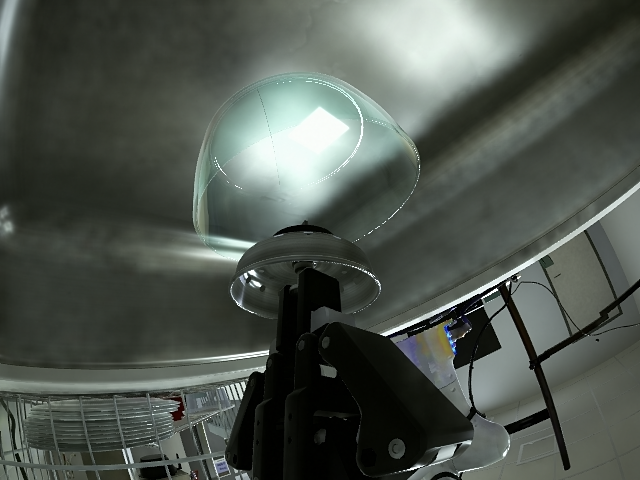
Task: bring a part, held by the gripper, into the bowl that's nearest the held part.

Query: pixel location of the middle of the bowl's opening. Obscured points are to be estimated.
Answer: [313, 211]

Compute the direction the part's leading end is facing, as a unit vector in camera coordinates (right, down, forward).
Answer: [-0.04, -0.82, 0.57]

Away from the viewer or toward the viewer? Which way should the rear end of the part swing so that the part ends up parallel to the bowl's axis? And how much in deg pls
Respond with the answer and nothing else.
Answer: 10 degrees away

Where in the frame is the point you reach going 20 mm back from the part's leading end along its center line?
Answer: [303, 251]

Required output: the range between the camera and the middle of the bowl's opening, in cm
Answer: 18.3 cm

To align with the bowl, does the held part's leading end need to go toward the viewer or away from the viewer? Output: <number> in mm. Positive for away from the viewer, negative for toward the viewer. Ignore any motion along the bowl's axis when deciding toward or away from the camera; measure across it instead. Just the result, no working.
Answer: 2.6

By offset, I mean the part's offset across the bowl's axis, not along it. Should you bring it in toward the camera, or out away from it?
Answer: Out away from it

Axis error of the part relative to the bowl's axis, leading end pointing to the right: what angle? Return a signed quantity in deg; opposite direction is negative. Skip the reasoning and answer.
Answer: 13

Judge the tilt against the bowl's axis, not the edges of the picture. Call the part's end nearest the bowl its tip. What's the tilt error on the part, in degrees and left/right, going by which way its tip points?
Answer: 13° right

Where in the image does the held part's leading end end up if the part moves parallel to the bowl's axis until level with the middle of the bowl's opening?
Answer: [300, 213]

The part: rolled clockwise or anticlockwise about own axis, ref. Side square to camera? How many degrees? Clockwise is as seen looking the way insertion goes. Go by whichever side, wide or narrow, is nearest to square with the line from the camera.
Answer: Hard to tell from this view: probably between 43 degrees clockwise and 7 degrees clockwise. A closer look or another angle would help.

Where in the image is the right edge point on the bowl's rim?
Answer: [416, 178]
